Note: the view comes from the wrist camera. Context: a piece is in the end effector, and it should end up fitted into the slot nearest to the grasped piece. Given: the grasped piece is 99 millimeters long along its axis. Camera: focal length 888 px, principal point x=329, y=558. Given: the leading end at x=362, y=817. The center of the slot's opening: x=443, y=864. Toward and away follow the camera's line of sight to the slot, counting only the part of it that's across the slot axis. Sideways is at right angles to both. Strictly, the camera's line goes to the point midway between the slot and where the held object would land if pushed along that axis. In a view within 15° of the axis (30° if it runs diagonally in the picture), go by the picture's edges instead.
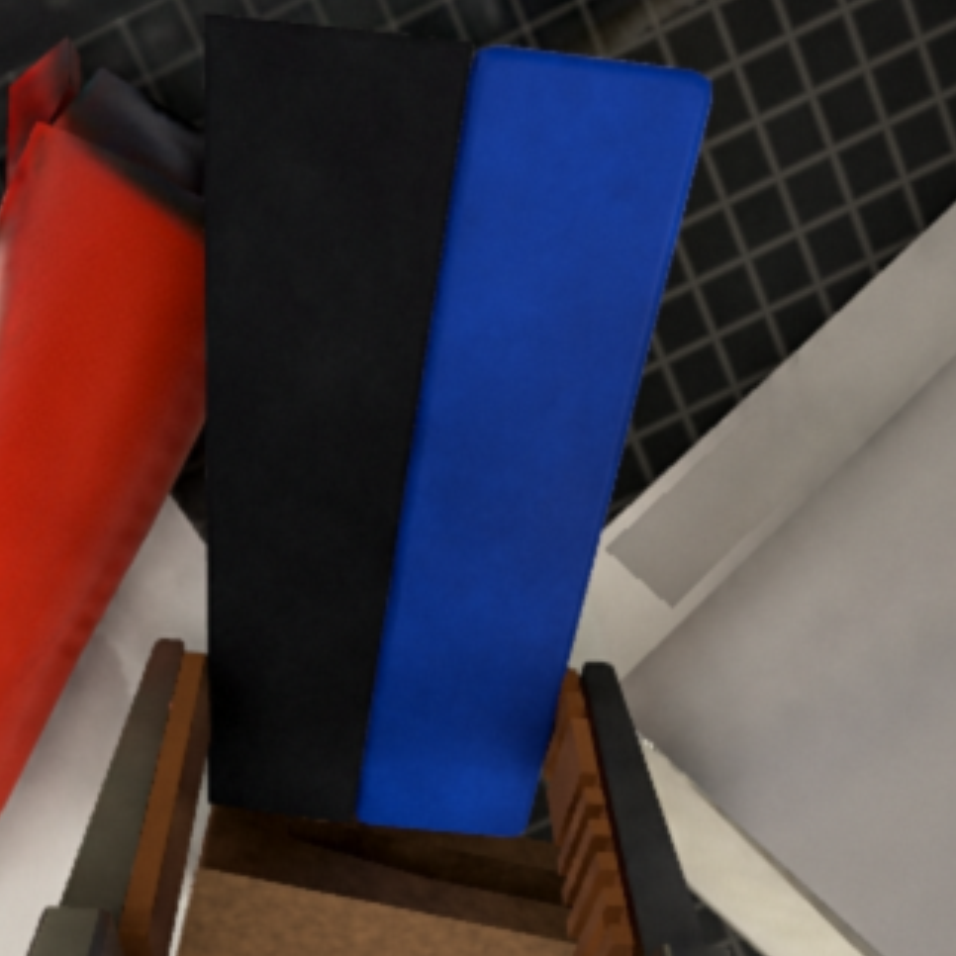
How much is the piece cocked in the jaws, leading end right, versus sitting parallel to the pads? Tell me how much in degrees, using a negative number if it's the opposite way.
-3

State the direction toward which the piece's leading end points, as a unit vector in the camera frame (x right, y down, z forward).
[-0.09, 0.87, 0.49]

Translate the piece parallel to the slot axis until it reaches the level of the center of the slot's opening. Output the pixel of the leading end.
x=354, y=839
